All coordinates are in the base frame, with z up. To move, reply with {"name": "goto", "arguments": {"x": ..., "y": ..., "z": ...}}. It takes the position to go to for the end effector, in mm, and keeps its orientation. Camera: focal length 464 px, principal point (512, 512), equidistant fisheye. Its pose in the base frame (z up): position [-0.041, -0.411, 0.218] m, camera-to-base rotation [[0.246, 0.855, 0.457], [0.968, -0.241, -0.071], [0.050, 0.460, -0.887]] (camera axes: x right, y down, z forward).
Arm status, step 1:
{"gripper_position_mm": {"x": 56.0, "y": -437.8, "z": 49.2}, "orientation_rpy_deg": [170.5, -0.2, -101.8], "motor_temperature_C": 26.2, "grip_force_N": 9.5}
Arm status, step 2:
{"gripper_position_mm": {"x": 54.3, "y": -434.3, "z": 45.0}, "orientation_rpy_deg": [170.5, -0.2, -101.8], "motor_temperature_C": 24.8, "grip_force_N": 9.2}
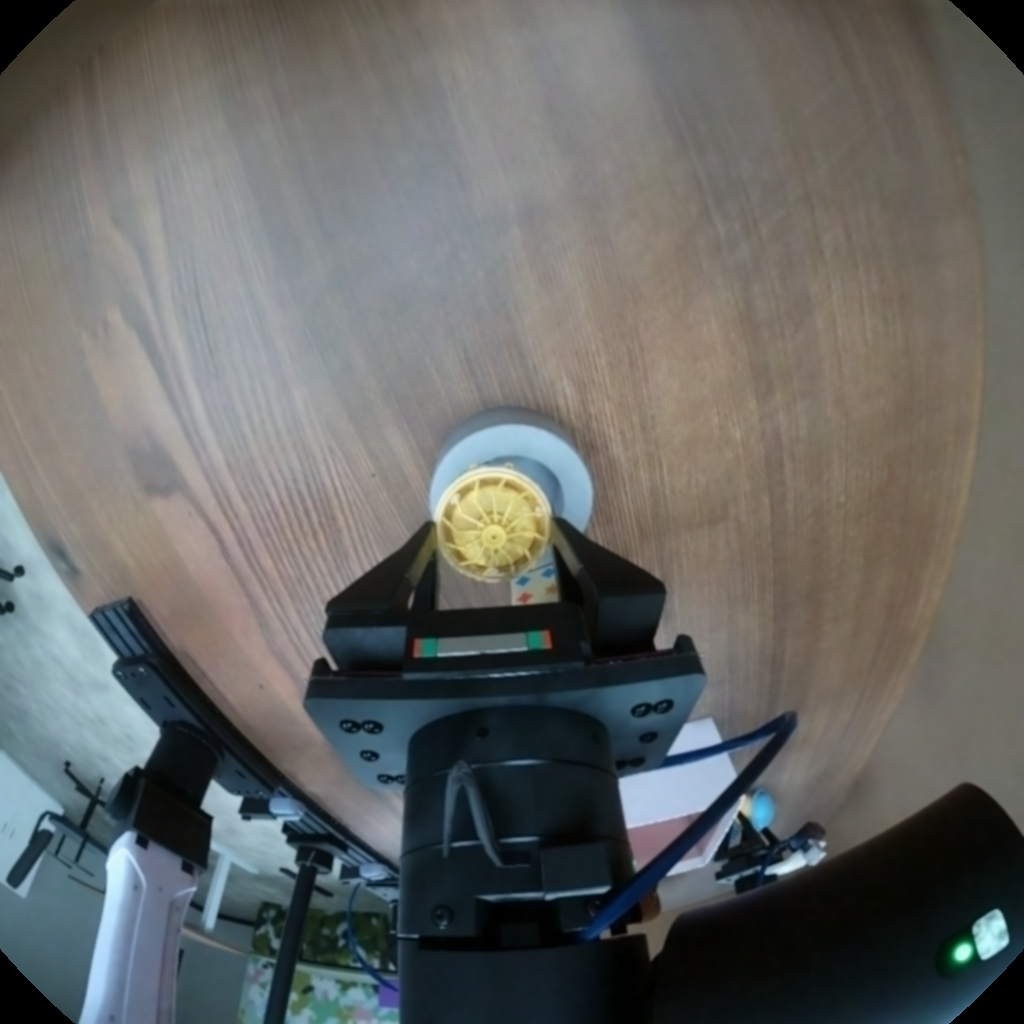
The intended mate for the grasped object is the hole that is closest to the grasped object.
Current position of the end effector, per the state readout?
{"x": 54.3, "y": -434.3, "z": 45.0}
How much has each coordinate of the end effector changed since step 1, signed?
{"x": -1.7, "y": 3.5, "z": -4.2}
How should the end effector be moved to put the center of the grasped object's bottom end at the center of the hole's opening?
{"name": "goto", "arguments": {"x": 57.2, "y": -425.5, "z": 36.0}}
